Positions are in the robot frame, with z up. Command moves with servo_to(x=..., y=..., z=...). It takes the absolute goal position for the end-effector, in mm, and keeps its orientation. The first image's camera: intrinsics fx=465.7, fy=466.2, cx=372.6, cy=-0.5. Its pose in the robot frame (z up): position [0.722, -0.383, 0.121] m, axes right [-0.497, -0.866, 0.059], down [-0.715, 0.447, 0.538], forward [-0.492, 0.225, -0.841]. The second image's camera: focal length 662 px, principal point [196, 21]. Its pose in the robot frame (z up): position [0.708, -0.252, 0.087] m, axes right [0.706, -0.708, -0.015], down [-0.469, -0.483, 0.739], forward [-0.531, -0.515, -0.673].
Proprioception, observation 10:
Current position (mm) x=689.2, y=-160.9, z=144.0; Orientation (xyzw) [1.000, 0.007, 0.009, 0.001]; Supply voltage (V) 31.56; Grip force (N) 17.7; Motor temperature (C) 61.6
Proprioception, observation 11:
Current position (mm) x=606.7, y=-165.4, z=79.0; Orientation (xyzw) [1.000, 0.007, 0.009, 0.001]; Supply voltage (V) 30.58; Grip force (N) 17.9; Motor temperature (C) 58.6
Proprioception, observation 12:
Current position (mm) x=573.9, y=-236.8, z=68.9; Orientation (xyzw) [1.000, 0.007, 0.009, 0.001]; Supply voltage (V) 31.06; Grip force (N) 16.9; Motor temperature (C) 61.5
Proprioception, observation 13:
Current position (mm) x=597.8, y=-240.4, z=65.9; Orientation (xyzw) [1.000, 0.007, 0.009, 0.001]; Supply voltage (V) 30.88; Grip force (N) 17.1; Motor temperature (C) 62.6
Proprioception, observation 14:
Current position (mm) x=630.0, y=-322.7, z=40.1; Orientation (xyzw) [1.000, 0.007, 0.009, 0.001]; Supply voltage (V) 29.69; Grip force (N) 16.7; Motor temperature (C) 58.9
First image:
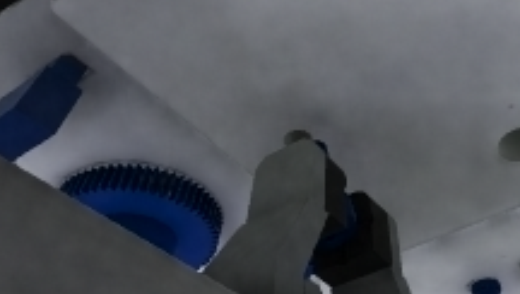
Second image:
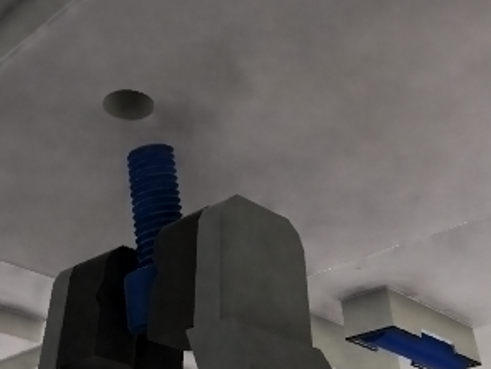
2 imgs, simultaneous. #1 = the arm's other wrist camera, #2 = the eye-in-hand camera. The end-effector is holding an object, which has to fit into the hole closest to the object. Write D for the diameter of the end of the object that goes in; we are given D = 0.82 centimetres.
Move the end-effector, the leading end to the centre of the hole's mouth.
servo_to(x=630.2, y=-316.8, z=33.5)
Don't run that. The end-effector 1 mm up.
servo_to(x=630.0, y=-322.7, z=41.1)
